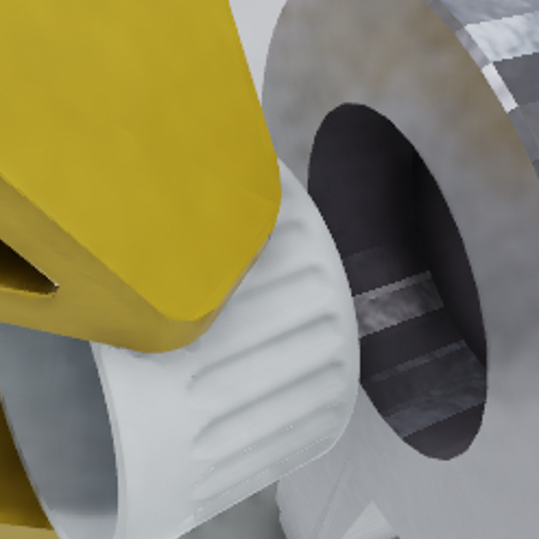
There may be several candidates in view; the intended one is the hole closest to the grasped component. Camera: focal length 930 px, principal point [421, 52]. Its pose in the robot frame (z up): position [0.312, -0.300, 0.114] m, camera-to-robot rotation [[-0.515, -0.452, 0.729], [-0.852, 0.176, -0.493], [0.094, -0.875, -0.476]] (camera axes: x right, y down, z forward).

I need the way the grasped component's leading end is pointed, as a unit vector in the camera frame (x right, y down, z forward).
[0.75, -0.17, 0.64]
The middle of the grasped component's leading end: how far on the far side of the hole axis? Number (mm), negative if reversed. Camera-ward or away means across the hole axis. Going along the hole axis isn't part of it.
8.0
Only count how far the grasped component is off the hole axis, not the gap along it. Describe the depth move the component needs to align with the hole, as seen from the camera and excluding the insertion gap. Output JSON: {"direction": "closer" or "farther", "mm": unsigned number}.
{"direction": "closer", "mm": 8.0}
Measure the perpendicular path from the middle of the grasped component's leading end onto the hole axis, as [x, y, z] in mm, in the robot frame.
[-7.2, 0.0, 4.2]
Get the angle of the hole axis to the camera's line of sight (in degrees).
66°
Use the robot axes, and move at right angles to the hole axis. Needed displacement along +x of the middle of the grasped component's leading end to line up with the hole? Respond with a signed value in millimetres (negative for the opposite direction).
-7.2
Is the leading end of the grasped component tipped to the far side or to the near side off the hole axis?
Far side
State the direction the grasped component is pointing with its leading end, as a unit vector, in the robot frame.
[0.16, -0.98, -0.09]
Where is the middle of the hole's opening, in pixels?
[383, 278]
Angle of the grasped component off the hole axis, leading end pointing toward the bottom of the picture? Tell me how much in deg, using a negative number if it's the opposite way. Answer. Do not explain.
-3
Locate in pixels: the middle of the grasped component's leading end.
[267, 288]
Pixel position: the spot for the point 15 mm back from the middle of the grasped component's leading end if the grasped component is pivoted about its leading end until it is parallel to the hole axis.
[95, 344]
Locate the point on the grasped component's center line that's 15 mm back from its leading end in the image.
[105, 351]
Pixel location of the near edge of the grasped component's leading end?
[350, 257]
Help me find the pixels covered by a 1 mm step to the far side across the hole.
4.8
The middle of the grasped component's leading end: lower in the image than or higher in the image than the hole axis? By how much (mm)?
Higher, 2.3 mm
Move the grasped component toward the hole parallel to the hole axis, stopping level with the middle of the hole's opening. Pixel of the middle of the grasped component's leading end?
[343, 264]
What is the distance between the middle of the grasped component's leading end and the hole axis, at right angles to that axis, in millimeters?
8.3 mm
